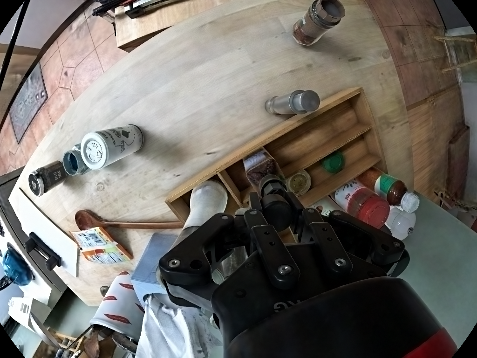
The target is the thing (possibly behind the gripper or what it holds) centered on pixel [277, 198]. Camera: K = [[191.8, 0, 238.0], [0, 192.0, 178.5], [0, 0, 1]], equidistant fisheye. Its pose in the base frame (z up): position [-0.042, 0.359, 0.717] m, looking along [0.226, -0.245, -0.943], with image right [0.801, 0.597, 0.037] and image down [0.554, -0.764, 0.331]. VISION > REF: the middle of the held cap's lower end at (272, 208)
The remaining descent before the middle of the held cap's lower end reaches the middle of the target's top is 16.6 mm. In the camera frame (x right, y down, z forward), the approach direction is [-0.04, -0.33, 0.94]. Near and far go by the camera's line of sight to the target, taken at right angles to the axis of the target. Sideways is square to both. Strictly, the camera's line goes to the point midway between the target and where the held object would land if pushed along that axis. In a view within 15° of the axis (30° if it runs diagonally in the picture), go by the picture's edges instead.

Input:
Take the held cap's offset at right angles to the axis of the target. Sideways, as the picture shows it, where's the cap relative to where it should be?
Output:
Too far left
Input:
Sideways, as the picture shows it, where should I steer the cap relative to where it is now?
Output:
Further right
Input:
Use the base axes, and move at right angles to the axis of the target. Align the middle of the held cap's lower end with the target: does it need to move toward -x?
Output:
No
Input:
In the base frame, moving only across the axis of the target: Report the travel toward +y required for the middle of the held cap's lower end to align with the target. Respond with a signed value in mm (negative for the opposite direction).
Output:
+5.9
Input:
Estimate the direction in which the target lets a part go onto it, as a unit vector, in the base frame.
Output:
[0.00, 0.00, -1.00]
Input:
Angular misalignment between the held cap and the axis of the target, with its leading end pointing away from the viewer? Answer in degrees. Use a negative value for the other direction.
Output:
+5
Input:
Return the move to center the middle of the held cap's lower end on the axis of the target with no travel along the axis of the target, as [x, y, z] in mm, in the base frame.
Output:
[5.1, 5.9, 0.0]
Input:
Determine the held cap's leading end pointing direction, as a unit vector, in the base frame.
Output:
[0.06, -0.07, -1.00]
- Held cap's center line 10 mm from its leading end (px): (274, 213)
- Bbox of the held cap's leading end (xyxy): [257, 193, 287, 222]
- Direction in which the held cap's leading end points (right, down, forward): [-0.03, -0.24, 0.97]
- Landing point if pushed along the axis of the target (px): (268, 200)
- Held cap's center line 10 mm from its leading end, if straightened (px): (274, 214)
